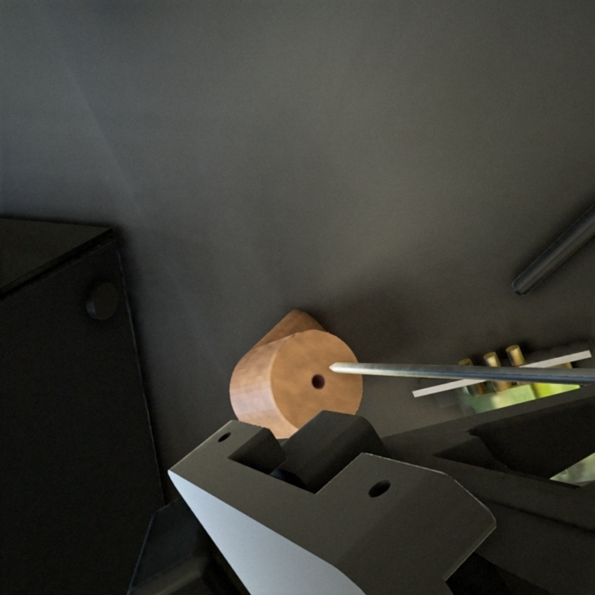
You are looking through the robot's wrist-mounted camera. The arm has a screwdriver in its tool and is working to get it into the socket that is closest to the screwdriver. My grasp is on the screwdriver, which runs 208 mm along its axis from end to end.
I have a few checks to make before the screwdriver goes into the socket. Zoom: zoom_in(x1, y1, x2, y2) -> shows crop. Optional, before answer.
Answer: zoom_in(280, 330, 380, 430)
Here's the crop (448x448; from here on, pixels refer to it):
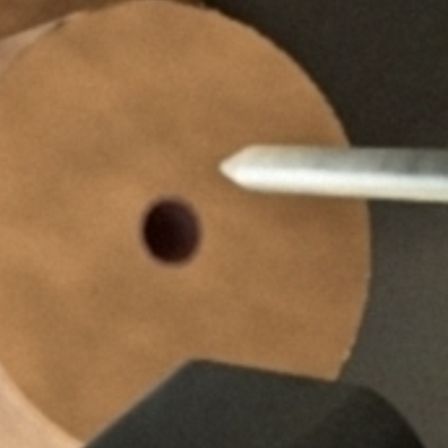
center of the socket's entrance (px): (170, 231)
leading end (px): (224, 167)
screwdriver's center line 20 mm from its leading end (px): (335, 172)
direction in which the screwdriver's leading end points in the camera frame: [-0.43, 0.07, 0.90]
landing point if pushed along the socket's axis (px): (195, 174)
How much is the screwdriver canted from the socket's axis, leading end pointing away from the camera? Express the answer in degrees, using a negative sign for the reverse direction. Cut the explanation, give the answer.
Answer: 3
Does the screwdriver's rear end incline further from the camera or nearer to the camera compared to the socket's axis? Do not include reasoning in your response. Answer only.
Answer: nearer
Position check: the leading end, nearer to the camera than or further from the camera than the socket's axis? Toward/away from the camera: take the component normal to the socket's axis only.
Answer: further
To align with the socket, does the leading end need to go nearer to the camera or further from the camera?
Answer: nearer
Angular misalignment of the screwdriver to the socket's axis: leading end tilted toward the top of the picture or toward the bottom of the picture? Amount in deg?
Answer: 8° up
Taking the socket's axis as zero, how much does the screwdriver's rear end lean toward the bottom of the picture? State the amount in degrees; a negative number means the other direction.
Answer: 8
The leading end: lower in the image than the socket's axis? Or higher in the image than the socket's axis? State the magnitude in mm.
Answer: 4.6 mm higher
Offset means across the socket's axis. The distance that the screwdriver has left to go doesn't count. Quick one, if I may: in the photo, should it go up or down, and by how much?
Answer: Down, 4.6 mm
